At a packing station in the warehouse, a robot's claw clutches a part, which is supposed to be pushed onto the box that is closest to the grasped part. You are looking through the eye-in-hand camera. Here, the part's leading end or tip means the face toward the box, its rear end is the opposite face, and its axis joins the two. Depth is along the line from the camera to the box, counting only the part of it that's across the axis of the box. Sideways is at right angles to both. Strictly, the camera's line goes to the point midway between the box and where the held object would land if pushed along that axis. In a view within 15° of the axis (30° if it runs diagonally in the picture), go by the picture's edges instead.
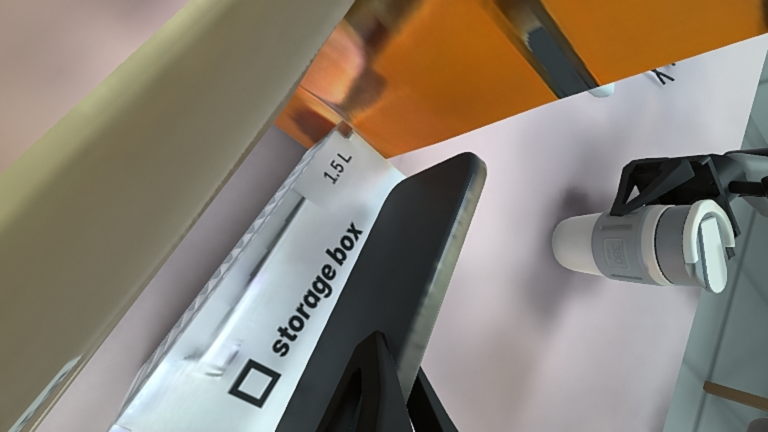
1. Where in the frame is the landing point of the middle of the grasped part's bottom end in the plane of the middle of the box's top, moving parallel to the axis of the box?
(324, 303)
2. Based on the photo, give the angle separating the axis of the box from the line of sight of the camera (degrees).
17
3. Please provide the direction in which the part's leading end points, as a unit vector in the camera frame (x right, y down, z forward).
[-0.49, 0.16, 0.86]
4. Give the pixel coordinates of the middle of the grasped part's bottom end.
(339, 312)
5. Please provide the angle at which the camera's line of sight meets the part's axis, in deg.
23
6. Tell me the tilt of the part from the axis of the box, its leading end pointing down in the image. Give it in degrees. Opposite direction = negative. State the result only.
+7
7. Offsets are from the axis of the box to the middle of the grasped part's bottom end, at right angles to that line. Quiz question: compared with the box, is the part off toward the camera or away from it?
Away from it
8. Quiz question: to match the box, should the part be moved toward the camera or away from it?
Toward it
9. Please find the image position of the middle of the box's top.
(311, 299)
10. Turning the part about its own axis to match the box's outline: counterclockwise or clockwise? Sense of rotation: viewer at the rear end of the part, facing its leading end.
clockwise
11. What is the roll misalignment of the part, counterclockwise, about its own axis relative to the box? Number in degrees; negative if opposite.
+5
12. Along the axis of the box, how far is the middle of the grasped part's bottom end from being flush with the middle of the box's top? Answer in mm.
28.8 mm
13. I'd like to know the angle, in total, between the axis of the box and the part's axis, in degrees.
7
